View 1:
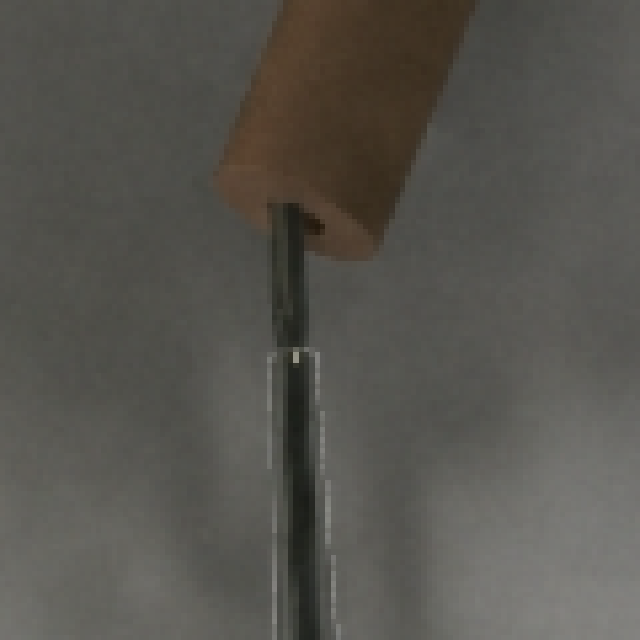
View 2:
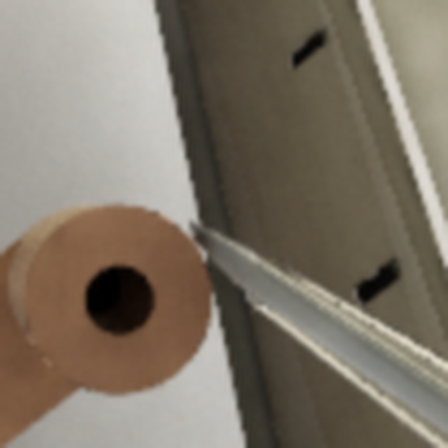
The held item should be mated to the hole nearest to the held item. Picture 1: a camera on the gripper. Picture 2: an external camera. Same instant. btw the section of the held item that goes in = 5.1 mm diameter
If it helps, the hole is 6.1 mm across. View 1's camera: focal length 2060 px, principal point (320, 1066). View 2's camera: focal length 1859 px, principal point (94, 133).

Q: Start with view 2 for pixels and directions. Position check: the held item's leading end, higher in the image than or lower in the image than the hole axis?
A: higher
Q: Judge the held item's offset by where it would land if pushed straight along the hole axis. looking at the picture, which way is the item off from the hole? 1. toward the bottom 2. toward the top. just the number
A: 2
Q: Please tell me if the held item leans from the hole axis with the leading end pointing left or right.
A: left
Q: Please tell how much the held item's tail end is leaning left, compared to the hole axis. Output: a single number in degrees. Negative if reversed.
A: -18.0
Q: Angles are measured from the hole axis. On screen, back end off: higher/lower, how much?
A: Lower, 16.7°
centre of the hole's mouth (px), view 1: (295, 217)
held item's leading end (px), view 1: (285, 203)
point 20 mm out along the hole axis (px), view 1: (216, 417)
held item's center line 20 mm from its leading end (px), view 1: (296, 427)
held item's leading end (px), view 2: (194, 233)
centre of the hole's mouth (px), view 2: (119, 299)
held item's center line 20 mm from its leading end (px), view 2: (306, 310)
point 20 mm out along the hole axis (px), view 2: (145, 312)
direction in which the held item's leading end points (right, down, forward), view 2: [-0.39, -0.25, 0.89]
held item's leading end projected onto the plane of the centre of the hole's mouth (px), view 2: (191, 233)
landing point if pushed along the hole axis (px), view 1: (293, 182)
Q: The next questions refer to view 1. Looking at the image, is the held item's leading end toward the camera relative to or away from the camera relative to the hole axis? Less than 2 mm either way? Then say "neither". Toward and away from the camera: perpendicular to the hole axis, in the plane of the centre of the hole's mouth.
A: toward
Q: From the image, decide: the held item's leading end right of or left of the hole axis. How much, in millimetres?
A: 1.3 mm left
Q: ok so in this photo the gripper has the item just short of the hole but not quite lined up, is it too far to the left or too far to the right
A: too far to the left
